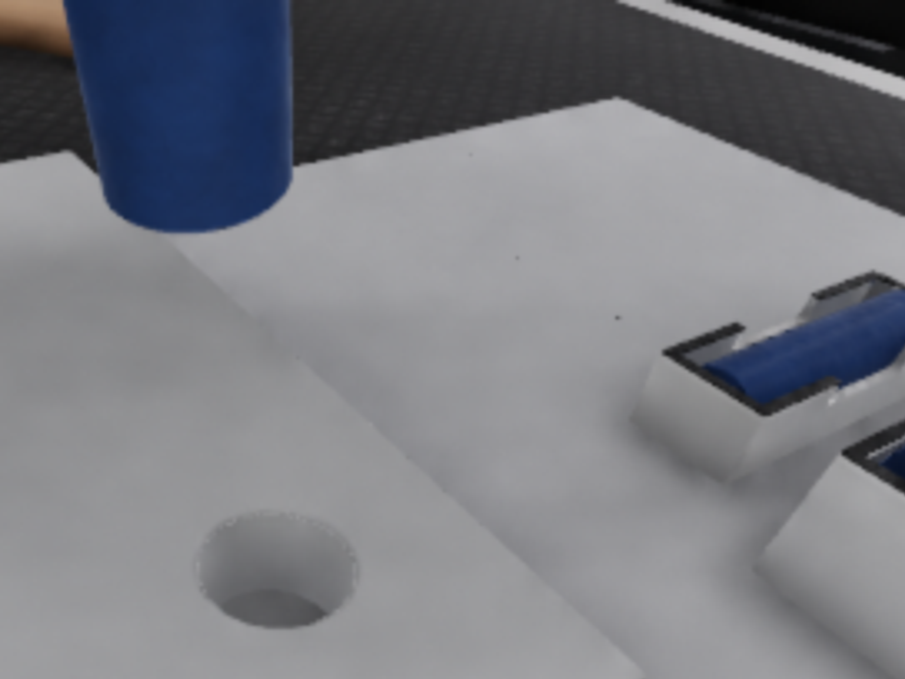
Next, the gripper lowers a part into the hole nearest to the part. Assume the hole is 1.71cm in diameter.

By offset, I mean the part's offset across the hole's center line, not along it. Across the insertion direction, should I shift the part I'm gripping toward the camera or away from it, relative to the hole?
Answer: I should shift it toward the camera.
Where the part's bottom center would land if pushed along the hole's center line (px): (205, 509)
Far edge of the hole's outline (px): (275, 509)
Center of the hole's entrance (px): (276, 563)
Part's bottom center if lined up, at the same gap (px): (302, 236)
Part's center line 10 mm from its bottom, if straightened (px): (194, 34)
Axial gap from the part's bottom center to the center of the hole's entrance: 35 mm
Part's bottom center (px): (198, 186)
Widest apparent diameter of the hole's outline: 160 px
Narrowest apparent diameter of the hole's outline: 115 px
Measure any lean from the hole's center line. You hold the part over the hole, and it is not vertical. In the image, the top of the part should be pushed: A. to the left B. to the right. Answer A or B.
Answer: B
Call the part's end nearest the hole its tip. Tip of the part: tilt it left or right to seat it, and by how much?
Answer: Left by 5°
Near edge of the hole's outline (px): (277, 625)
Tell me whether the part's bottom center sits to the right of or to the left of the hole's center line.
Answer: Left
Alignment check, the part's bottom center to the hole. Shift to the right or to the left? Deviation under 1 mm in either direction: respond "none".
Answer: Right
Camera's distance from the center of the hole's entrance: 8.6 cm
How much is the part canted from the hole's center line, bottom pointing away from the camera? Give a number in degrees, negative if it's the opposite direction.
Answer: 5
